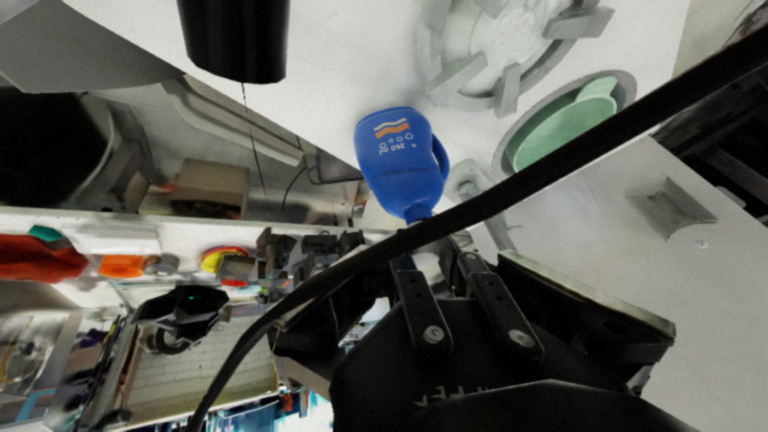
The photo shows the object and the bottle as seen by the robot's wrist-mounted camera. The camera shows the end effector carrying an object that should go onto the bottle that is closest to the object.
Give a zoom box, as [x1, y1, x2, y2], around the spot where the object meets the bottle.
[380, 200, 480, 300]
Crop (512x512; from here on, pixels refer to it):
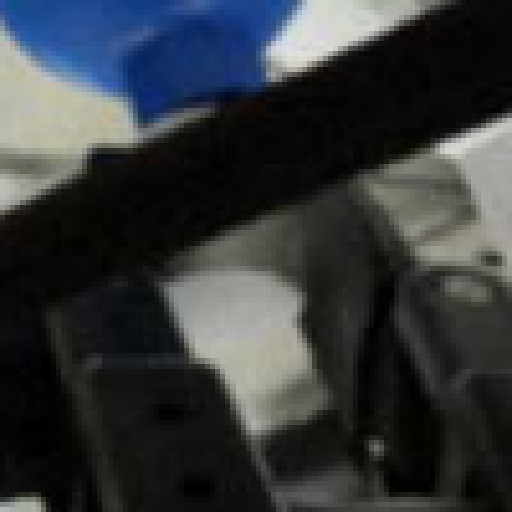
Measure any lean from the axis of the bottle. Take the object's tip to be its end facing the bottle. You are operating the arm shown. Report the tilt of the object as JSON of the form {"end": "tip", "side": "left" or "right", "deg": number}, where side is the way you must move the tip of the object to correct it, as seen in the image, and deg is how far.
{"end": "tip", "side": "left", "deg": 11}
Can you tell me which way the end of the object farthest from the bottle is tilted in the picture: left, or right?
Left
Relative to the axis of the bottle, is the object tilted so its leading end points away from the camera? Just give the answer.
yes
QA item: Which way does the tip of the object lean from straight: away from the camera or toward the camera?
The tip leans 11° away from the camera.
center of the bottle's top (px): (209, 126)
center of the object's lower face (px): (215, 162)
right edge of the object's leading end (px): (307, 145)
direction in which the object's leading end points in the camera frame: [0.03, -0.75, 0.66]
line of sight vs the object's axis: 53 degrees
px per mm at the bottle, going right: 7.3
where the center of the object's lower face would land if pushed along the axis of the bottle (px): (205, 136)
